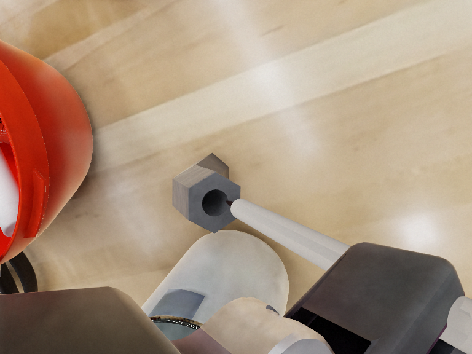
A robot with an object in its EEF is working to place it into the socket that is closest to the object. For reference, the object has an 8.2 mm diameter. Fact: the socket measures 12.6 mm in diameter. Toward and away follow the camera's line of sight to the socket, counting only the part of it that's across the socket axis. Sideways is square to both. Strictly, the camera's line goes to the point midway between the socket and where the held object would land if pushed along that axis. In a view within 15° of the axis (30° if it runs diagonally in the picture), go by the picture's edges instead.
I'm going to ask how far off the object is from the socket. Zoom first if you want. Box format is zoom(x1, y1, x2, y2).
zoom(170, 140, 270, 240)
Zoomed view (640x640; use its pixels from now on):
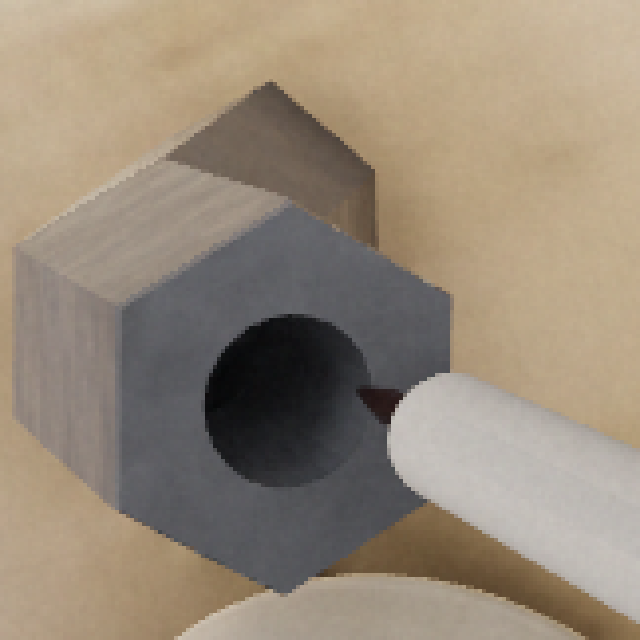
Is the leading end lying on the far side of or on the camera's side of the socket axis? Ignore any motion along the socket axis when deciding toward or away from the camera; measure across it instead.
far side
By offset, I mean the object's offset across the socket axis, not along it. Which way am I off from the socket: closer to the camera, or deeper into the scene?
Deeper into the scene.
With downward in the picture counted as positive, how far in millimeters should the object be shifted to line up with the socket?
+3.0 mm
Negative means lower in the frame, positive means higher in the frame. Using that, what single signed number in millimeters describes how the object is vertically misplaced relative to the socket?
+3.0 mm
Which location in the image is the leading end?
(361,391)
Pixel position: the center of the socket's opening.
(289,401)
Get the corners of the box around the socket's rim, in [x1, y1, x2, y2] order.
[204, 314, 373, 488]
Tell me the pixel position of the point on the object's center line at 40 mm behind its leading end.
(618,522)
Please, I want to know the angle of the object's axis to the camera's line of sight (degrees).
23 degrees
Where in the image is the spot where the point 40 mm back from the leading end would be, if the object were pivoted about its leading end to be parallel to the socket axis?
(617,524)
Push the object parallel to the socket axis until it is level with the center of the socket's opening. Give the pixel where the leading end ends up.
(335,377)
